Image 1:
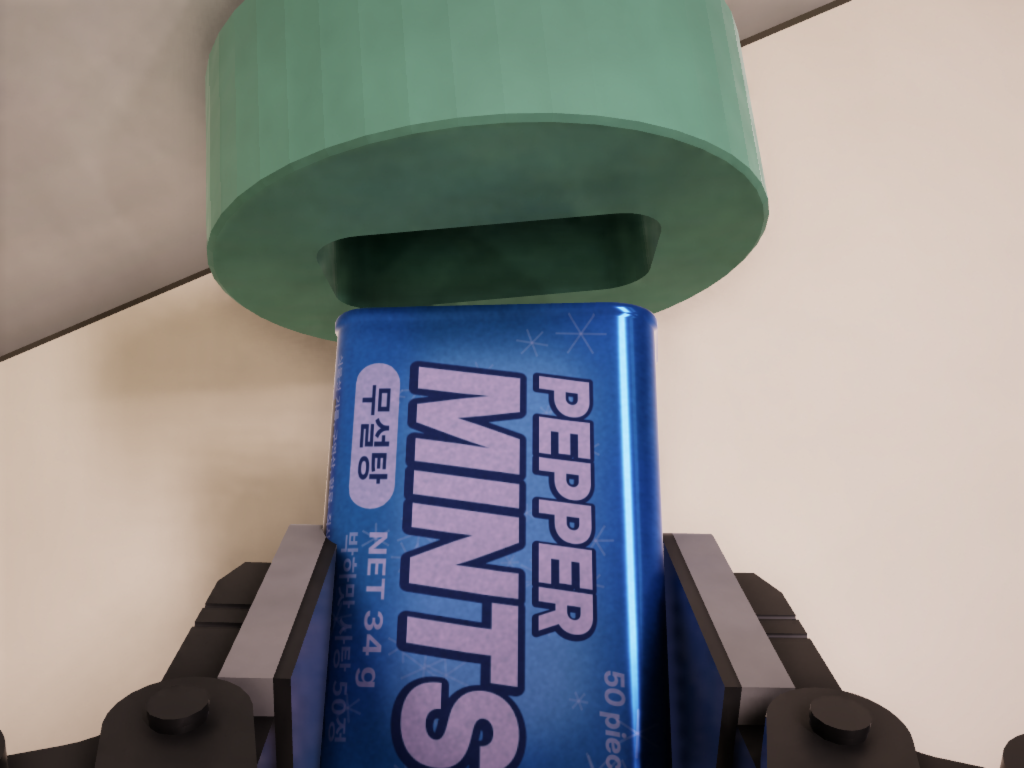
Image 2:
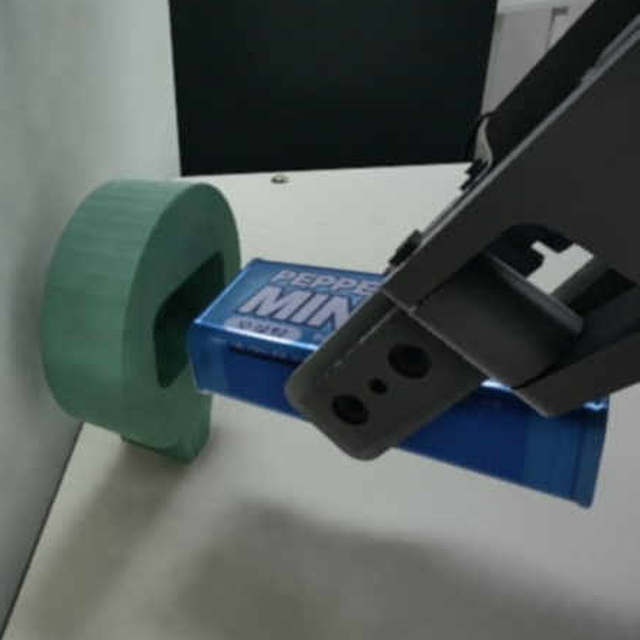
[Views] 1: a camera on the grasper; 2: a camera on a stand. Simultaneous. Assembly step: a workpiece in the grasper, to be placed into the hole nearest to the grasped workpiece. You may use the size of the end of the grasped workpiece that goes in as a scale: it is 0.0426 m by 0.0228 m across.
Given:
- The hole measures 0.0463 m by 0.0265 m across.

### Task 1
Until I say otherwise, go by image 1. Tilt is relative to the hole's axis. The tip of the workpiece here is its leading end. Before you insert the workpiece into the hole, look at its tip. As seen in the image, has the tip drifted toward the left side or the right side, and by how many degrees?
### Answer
The right side, 7 degrees
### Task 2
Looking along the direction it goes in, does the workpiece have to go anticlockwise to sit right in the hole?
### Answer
No
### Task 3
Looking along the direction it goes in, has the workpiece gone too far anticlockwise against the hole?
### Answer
Yes
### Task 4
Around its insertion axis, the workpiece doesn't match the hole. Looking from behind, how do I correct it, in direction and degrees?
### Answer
Clockwise by 6°
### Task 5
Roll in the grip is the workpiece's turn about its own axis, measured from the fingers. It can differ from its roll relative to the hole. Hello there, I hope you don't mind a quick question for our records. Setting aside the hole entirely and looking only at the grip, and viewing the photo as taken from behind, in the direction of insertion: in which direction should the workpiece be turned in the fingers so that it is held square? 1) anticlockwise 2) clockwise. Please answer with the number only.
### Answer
2
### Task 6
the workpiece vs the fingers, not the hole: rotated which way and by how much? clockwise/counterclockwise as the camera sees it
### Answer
counterclockwise, 9°
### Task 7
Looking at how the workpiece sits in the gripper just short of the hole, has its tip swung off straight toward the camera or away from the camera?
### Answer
Its tip has swung 4° away from the camera.
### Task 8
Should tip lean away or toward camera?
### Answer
toward
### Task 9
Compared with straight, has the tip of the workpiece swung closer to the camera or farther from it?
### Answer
farther
